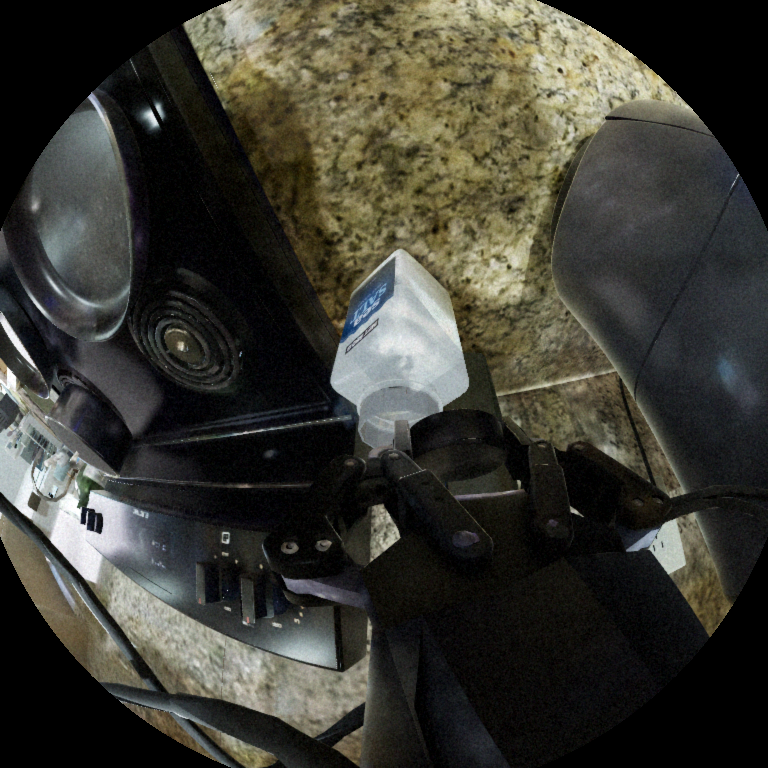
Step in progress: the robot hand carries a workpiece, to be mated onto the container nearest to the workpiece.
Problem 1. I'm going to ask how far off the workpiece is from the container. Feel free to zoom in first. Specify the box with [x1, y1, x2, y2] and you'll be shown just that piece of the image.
[250, 230, 590, 570]
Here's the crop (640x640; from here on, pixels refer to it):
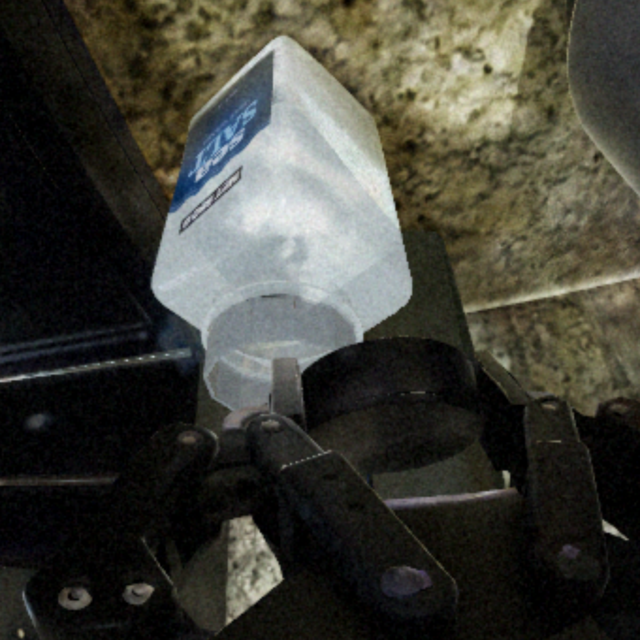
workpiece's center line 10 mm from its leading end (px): x=388, y=415
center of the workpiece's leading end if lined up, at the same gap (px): x=281, y=399
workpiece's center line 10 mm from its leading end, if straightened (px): x=388, y=414
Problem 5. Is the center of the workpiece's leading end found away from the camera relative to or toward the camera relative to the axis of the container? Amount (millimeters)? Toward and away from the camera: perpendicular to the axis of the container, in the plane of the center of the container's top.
toward, 3.7 mm
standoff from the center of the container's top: 5.4 mm
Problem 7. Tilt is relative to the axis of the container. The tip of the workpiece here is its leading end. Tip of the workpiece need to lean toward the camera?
No
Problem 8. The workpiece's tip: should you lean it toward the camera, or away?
away
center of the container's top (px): x=281, y=384
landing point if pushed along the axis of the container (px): x=383, y=371
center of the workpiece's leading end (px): x=385, y=386
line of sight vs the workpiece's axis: 62.6°
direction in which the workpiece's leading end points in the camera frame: [0.02, -0.78, 0.62]
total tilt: 4.1°
